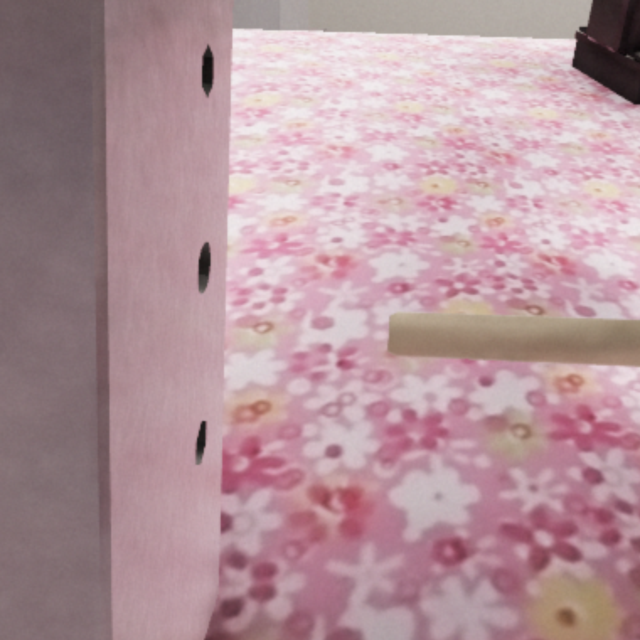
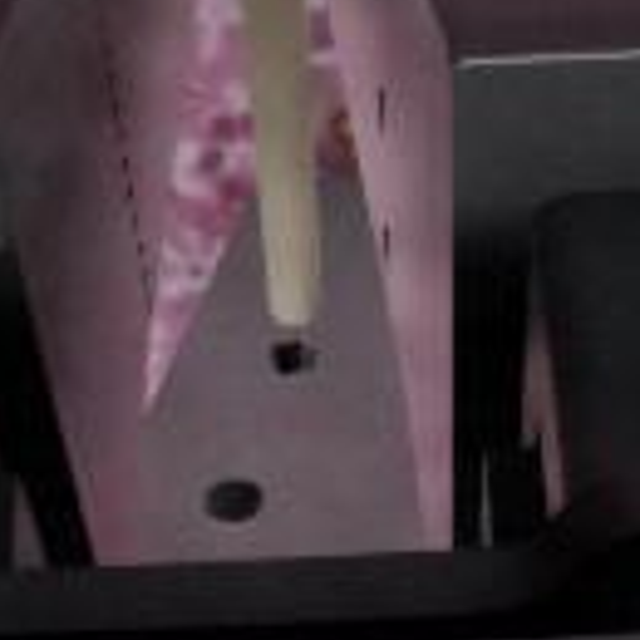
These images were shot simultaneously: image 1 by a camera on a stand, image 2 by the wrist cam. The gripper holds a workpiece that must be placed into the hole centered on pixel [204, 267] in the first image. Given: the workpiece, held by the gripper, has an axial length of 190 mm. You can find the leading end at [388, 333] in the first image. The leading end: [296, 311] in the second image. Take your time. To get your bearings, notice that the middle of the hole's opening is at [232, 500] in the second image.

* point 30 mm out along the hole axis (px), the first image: [481, 283]
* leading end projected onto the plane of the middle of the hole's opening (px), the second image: [310, 480]
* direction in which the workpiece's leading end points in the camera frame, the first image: [-0.99, -0.06, -0.13]
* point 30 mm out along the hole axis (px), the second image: [202, 236]
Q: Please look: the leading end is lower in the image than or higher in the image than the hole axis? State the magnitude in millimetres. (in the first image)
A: lower, 5.8 mm
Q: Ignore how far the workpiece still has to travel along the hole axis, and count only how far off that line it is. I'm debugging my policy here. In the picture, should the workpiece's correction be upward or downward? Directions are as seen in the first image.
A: Upward
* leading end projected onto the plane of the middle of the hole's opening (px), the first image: [188, 324]
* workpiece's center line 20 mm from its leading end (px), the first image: [576, 340]
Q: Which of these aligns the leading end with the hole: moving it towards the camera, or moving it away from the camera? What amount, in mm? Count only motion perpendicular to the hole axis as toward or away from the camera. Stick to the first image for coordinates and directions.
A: away, 4.6 mm
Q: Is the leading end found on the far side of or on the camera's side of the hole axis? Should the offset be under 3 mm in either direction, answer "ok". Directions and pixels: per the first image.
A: camera's side
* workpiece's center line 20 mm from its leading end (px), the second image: [282, 120]
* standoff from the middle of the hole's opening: 19.8 mm
